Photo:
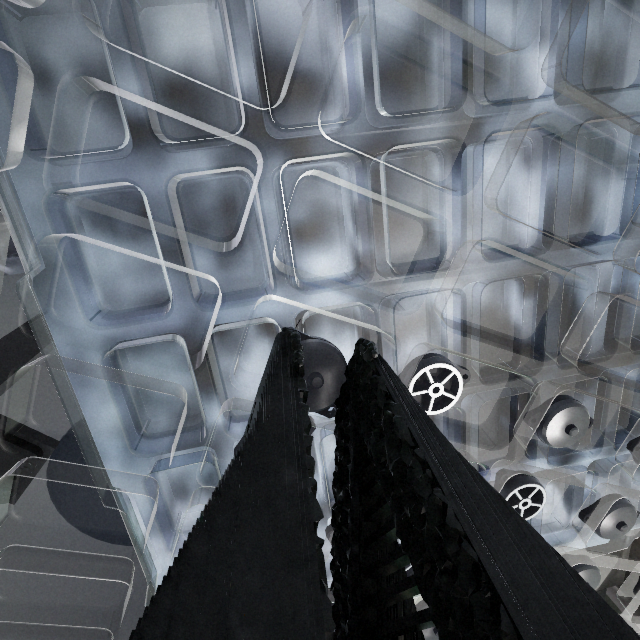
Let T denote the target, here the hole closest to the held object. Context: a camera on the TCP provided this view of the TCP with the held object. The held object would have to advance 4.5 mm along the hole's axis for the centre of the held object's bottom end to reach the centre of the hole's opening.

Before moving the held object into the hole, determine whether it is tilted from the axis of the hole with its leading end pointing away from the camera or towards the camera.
away

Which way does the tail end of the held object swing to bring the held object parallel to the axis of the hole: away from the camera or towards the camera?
away

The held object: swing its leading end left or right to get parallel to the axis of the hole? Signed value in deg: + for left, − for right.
-6

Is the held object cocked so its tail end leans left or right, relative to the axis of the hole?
right
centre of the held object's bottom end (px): (309, 371)
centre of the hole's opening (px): (317, 362)
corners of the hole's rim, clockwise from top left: (258, 294), (403, 338), (368, 419), (227, 386)
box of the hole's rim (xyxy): [227, 294, 403, 419]
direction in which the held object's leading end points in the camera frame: [-0.23, -0.16, 0.96]
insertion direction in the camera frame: [-0.17, -0.33, 0.93]
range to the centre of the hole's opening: 11.0 cm
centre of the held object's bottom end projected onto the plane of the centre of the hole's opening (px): (307, 364)
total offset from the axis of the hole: 2.9 mm
